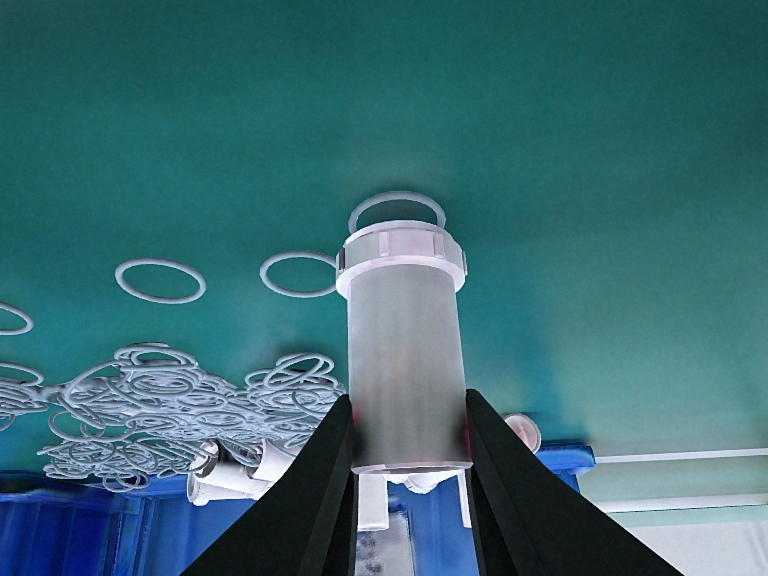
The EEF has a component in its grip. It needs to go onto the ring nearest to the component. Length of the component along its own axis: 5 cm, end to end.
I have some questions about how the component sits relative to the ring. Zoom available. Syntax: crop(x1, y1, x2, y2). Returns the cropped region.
crop(110, 100, 580, 570)
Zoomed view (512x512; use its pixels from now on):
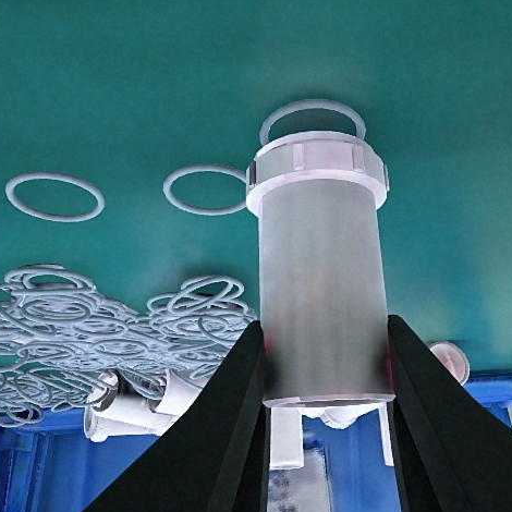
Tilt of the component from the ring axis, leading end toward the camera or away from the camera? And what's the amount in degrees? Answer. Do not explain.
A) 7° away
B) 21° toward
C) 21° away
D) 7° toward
D
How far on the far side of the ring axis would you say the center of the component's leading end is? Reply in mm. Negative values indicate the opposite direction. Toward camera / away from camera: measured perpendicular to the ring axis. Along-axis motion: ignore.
-1.7
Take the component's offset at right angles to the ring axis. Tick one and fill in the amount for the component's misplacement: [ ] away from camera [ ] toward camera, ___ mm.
Toward camera, 1.7 mm
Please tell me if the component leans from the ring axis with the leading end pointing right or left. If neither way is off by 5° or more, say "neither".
neither
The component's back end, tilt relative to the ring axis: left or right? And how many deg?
0°
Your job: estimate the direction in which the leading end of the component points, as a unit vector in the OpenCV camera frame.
[-0.04, -0.92, 0.39]
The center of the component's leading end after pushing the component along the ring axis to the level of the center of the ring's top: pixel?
(312, 134)
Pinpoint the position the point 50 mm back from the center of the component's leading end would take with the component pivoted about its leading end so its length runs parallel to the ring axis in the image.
(330, 396)
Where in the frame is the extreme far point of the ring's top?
(314, 168)
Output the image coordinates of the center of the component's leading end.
(313, 160)
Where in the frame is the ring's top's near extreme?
(310, 103)
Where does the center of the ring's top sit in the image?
(312, 138)
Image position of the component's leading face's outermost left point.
(253, 164)
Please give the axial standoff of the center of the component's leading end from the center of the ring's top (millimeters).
7.1 mm
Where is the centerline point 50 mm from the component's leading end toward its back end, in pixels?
(328, 401)
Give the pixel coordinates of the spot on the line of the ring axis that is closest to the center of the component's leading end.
(314, 164)
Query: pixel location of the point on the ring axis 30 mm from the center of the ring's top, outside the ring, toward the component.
(321, 258)
